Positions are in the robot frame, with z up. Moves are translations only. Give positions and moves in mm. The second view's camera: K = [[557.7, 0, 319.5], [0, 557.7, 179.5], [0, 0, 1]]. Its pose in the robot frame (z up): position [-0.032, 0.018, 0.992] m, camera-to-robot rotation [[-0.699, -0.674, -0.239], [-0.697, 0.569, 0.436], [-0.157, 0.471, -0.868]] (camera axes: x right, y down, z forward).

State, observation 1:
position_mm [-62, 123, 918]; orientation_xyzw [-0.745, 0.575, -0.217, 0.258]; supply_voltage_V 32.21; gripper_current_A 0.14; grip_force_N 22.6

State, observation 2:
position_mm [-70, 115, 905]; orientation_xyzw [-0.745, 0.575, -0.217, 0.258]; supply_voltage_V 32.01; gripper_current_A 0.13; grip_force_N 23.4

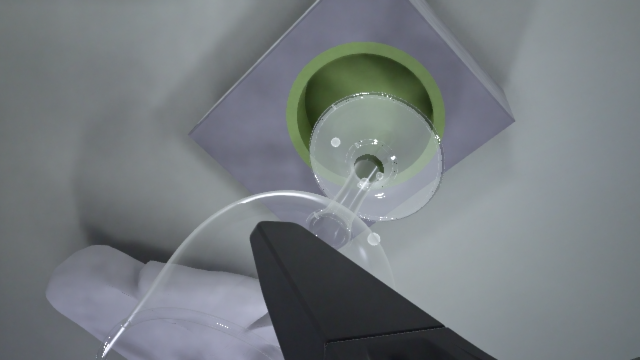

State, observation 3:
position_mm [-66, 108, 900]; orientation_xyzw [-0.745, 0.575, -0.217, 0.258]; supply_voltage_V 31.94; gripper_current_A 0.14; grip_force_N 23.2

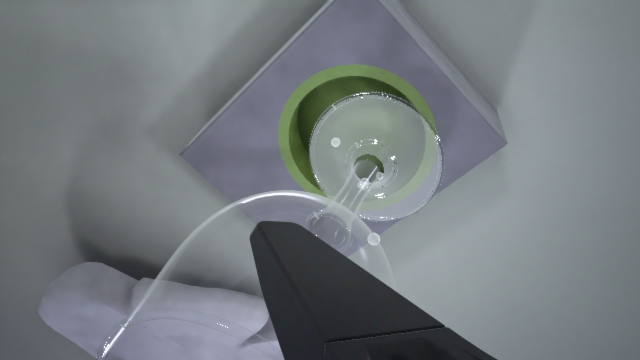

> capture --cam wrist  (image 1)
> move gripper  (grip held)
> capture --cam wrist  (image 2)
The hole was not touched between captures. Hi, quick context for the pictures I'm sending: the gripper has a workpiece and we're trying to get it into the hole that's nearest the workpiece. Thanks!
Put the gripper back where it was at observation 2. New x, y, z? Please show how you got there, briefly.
Now at [-66, 108, 900]
Move by [-4, 7, 5]
x: -66 - 4 = -70
y: 108 + 7 = 115
z: 900 + 5 = 905
Final answer: [-70, 115, 905]
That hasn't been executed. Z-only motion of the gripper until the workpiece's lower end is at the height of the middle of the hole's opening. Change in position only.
[0, 0, -6]
